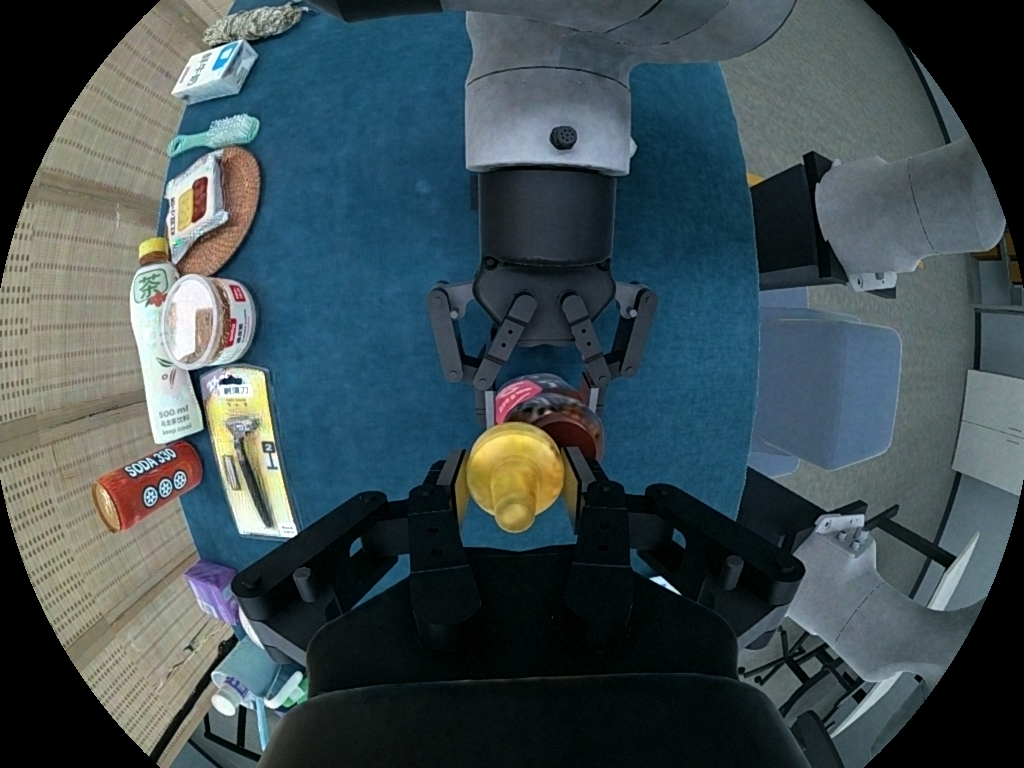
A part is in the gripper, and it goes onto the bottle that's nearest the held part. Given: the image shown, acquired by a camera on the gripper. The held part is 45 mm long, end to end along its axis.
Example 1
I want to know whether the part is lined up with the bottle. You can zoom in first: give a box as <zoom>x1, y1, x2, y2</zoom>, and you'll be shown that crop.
<zoom>320, 270, 640, 590</zoom>
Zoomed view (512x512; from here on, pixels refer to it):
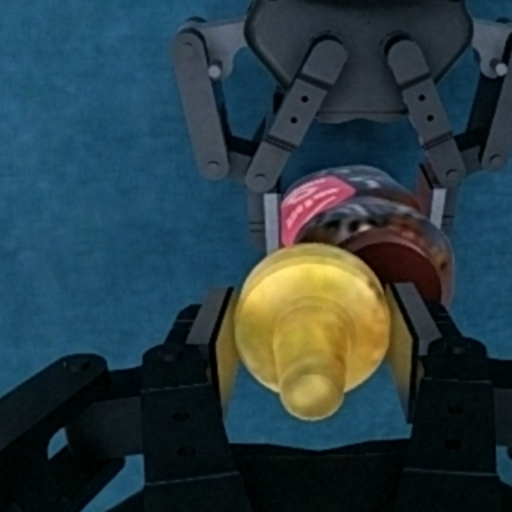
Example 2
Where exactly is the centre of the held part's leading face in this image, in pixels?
(311, 313)
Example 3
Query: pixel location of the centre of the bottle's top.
(385, 299)
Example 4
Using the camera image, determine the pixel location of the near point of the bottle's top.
(366, 245)
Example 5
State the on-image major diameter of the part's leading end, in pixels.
146 px
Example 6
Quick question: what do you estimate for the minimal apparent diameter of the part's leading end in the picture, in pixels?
135 px
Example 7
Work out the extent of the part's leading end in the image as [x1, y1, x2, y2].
[239, 241, 385, 377]
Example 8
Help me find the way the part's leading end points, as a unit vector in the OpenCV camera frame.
[0.00, -0.14, 0.99]
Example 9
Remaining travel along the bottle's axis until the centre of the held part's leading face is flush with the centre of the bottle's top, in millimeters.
12.5 mm
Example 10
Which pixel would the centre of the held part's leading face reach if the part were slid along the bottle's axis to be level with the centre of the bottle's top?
(309, 298)
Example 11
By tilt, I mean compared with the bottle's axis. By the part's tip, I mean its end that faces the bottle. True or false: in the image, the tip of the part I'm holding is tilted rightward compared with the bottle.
True
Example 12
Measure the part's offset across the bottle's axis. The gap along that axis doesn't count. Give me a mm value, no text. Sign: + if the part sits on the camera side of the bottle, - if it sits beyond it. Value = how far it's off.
9.0
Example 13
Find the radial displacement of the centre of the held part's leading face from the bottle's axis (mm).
23.4 mm
